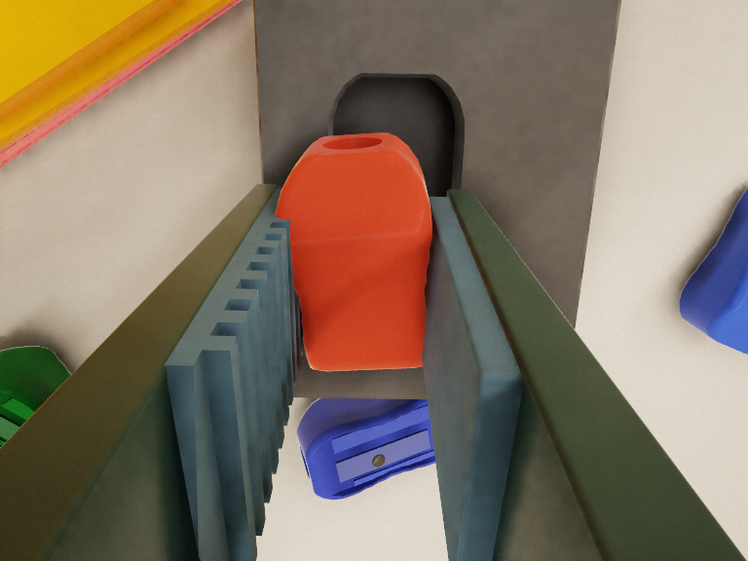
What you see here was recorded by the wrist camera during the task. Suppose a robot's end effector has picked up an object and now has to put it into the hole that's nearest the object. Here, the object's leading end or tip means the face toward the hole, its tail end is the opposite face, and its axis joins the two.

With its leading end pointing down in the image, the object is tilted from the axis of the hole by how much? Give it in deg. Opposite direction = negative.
-7.3
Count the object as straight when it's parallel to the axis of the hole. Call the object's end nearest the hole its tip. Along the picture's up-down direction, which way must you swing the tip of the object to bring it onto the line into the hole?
Downward
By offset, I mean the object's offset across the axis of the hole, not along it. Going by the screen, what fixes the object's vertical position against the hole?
Bring it higher
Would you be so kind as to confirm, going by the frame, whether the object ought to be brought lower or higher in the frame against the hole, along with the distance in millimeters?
Higher, 7.2 mm
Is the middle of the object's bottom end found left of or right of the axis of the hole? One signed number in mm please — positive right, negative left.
-4.9
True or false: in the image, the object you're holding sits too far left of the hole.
True
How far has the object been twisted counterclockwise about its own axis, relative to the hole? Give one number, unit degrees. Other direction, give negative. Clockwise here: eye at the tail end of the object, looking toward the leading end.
4.6
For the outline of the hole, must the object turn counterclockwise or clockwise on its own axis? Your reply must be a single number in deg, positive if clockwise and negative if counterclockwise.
4.6
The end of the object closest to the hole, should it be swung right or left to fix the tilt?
It should be swung left.
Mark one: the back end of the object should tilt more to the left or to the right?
right
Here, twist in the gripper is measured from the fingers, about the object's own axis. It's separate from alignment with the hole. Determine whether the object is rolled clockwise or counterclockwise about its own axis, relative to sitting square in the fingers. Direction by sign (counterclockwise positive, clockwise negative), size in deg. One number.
5.4
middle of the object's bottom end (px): x=364, y=245
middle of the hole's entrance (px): x=394, y=193
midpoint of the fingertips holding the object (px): x=361, y=263
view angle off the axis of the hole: 8.8 degrees
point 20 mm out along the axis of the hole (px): x=400, y=216
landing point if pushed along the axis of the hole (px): x=365, y=235
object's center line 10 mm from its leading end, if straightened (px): x=363, y=262
